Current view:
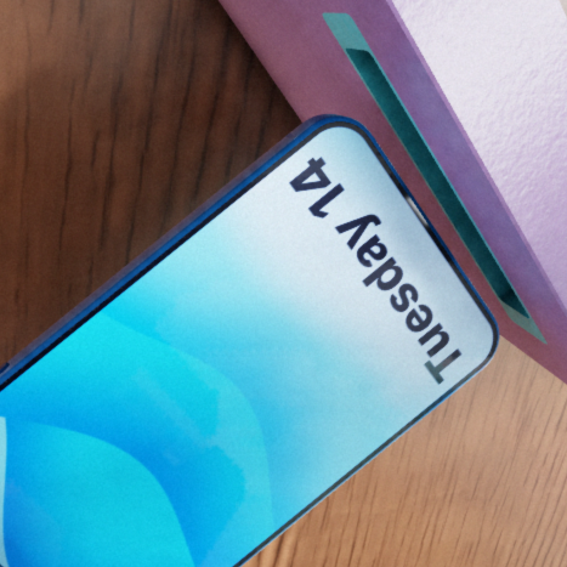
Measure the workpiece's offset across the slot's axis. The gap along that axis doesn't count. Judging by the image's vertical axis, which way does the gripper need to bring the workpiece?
Up
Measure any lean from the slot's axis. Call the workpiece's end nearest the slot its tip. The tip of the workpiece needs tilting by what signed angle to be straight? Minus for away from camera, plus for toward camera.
+2°
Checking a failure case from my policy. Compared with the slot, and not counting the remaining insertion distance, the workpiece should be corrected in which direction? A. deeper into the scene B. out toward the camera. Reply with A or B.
B
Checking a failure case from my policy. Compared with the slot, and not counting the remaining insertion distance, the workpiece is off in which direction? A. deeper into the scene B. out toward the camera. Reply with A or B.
A
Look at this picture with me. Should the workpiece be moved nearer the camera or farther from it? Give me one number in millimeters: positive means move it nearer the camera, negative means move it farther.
+4.1 mm
